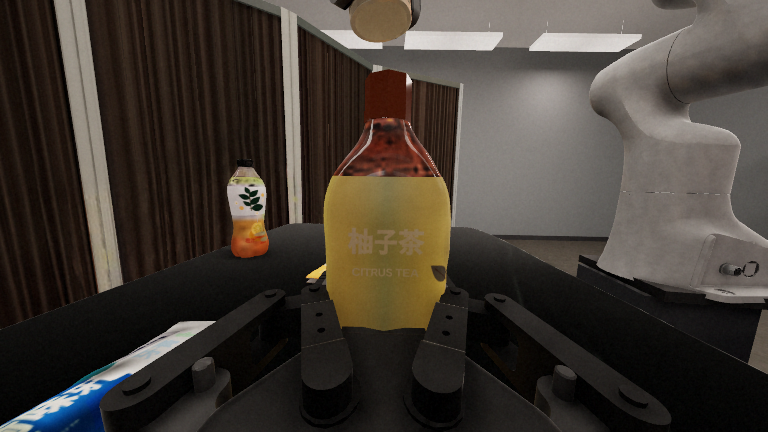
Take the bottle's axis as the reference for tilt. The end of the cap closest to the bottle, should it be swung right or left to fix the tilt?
It should be swung left.
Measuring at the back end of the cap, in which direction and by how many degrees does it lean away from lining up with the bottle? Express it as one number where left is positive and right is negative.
+7°
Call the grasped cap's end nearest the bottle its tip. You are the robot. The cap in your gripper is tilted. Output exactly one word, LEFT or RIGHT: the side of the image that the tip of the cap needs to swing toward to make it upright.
LEFT
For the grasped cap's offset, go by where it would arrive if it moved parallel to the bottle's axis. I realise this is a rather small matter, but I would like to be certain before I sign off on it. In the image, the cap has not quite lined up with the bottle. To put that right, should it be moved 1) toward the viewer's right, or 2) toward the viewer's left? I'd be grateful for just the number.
1
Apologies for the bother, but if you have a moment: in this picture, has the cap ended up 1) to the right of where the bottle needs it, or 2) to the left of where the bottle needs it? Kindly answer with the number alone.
2
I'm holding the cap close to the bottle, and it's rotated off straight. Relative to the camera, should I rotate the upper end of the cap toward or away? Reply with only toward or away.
toward
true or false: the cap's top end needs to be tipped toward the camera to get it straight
true
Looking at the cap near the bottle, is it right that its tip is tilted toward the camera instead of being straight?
Yes
